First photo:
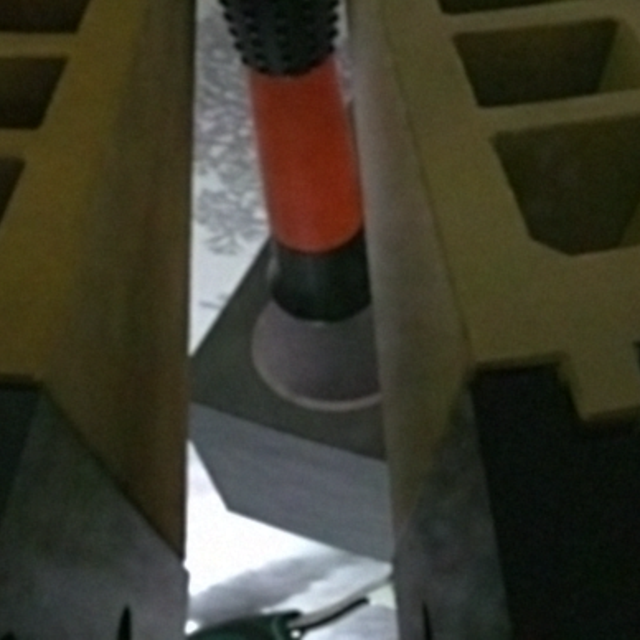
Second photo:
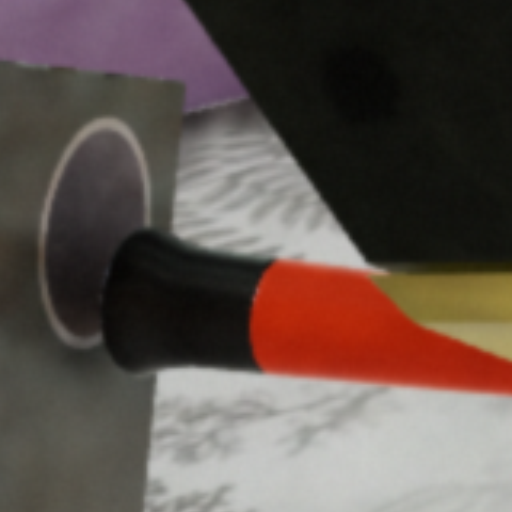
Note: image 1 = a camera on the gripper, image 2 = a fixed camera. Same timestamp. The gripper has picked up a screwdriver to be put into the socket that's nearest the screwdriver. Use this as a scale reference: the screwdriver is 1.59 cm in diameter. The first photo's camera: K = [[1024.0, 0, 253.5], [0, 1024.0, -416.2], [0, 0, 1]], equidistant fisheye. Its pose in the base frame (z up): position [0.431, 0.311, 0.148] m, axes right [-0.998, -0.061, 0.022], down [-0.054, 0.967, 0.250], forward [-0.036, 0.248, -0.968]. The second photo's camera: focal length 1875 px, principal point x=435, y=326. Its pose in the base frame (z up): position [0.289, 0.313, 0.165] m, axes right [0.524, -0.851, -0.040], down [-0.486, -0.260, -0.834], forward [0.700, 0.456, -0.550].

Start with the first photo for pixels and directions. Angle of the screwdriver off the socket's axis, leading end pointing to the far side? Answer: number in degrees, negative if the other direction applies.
3.8

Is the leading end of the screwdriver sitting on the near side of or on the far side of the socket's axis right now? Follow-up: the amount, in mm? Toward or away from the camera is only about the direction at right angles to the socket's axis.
8.5 mm to the far side

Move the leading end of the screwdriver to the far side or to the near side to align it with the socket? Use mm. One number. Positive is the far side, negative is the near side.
-8.5

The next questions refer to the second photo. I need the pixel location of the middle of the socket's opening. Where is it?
x=97, y=233

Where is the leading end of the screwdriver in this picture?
x=131, y=299

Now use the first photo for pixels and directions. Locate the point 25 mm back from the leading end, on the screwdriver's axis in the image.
x=309, y=177

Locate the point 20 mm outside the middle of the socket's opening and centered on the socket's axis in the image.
x=323, y=252

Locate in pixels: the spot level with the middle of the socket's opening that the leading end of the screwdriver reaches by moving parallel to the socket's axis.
x=328, y=290

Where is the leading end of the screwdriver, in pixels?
x=326, y=282

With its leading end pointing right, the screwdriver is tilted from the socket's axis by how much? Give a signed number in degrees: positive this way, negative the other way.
-1.6

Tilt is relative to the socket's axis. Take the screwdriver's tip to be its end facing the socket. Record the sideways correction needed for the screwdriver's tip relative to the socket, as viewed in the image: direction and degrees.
Right, 1.6°

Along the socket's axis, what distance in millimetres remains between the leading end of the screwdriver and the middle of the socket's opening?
2.1 mm

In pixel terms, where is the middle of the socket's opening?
x=342, y=336

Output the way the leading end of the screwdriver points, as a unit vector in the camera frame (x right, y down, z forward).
[0.13, 0.94, 0.31]

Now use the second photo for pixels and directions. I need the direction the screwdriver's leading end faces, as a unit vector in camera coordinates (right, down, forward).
[-0.93, -0.11, 0.35]

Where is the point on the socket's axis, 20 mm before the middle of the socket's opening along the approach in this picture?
x=277, y=259

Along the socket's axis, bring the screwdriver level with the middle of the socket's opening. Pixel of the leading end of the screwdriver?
x=113, y=296
